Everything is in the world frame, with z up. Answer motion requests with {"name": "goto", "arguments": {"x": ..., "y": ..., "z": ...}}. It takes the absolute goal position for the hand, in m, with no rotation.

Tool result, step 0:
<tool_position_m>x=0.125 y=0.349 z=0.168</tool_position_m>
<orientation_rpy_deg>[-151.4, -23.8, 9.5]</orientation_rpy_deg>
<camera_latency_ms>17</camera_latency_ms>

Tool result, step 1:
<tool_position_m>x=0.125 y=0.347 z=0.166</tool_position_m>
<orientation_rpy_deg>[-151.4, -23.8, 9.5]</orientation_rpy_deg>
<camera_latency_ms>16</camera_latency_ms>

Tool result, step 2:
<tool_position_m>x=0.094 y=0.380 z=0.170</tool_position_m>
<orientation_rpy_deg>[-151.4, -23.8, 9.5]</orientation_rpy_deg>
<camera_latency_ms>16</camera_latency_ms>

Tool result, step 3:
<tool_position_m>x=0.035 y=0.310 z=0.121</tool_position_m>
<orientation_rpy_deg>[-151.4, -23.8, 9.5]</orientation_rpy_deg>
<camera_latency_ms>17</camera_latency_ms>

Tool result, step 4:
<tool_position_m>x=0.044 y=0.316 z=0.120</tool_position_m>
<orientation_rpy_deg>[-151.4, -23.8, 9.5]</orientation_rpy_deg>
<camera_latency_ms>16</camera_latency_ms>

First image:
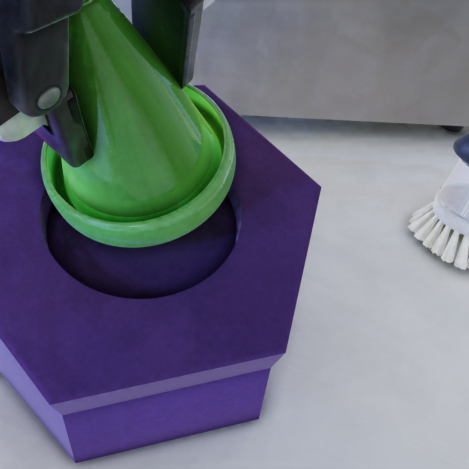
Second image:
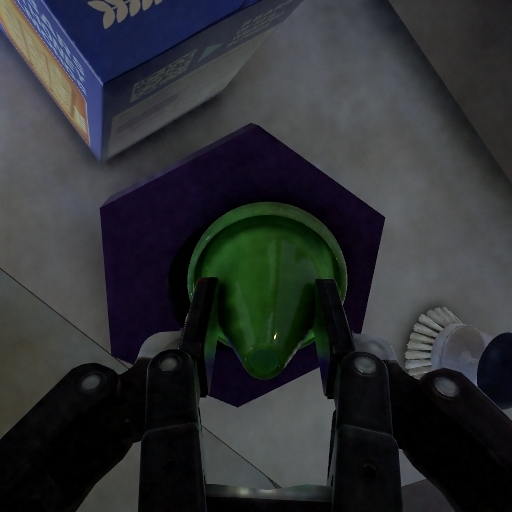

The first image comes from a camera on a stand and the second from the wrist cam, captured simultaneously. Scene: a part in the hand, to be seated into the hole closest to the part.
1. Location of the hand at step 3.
x=0.035 y=0.310 z=0.121
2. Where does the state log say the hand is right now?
x=0.044 y=0.316 z=0.120
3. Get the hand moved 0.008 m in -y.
{"name": "goto", "arguments": {"x": 0.044, "y": 0.308, "z": 0.120}}
